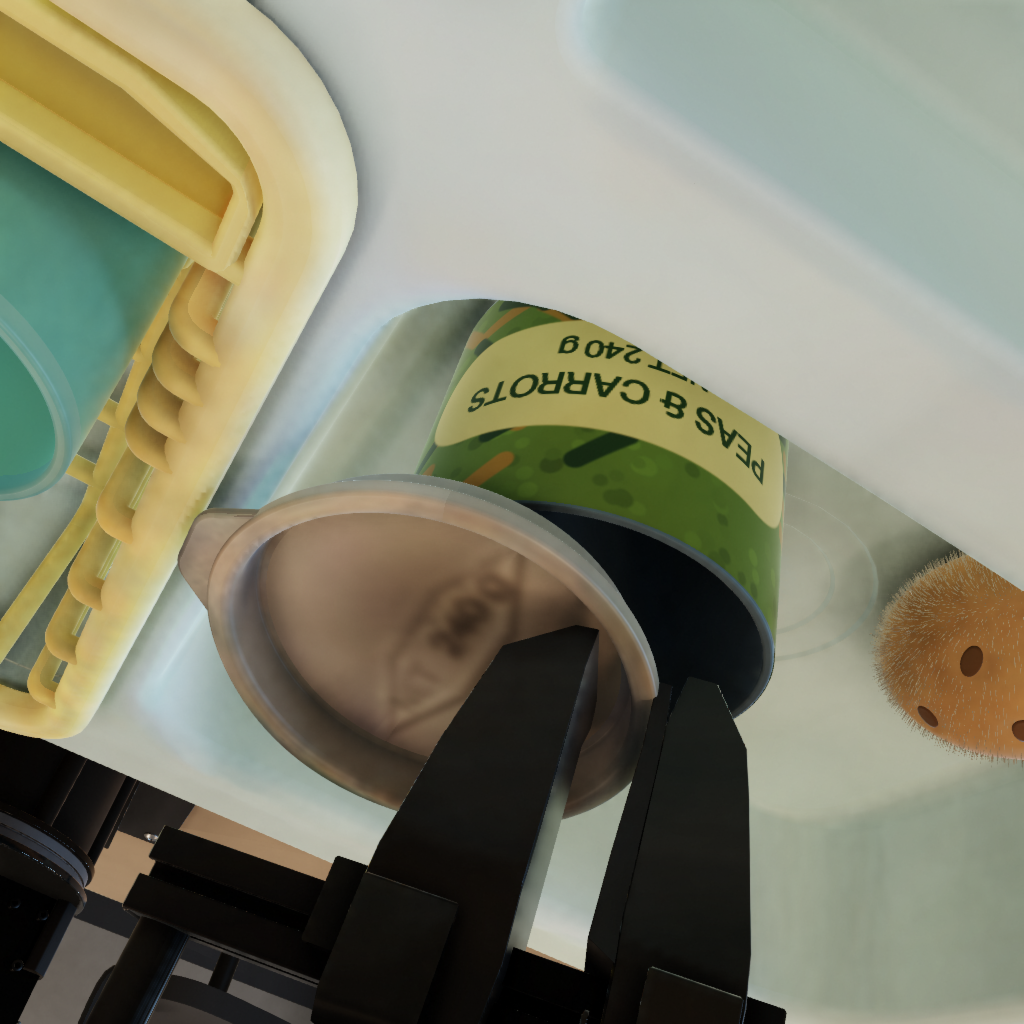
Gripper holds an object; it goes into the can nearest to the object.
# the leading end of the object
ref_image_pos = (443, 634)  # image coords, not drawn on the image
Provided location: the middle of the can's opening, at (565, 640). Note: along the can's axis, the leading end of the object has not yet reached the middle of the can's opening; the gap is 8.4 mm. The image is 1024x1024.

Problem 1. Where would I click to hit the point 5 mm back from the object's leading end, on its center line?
(433, 658)

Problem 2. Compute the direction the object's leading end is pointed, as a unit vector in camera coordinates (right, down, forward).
[0.23, -0.59, 0.78]

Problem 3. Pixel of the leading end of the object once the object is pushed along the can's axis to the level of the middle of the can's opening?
(457, 589)

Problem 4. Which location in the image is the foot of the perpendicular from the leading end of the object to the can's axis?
(554, 686)

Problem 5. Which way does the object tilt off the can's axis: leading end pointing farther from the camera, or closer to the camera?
Farther

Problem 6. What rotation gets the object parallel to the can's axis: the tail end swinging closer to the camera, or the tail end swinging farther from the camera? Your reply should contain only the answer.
Farther

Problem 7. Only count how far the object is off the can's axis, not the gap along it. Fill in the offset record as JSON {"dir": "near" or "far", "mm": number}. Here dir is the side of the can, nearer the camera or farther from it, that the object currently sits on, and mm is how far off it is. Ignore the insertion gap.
{"dir": "near", "mm": 5.4}

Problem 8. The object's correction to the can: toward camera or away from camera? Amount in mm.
Away from camera, 5.4 mm.
